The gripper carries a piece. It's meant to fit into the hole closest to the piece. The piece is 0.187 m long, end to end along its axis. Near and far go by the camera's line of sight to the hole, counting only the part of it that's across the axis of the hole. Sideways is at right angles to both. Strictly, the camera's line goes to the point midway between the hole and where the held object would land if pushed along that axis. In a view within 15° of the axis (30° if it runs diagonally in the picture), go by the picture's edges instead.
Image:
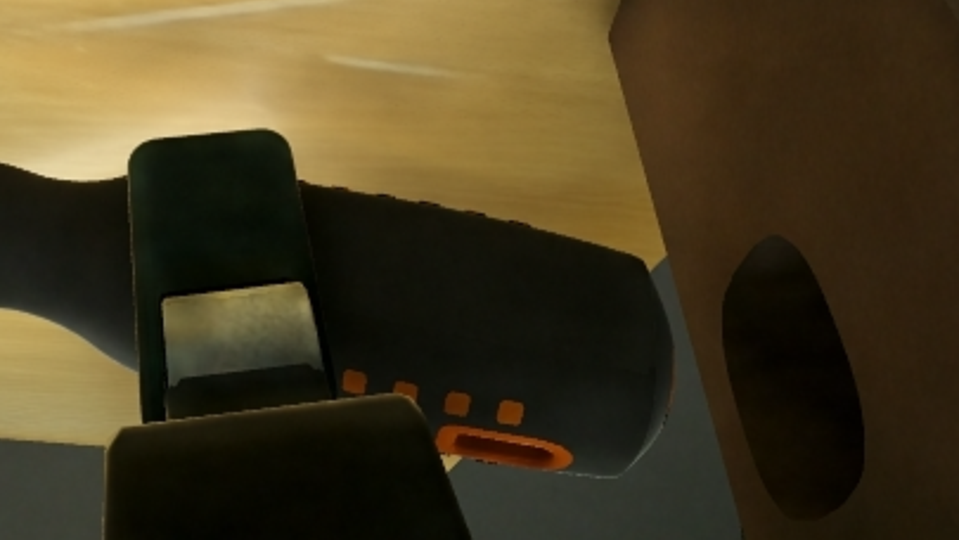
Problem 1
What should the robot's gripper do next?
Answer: Swing the piece's tail end 10.5° down in the image and 2.4° towards the camera, pivoting on its leading end. Shift the piece 4.1 mm away from the camera. Then slide it straight in.
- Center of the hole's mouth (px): [782, 375]
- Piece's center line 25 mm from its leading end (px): [476, 335]
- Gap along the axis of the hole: 16.7 mm
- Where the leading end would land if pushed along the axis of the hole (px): [797, 377]
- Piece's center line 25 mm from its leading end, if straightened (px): [476, 370]
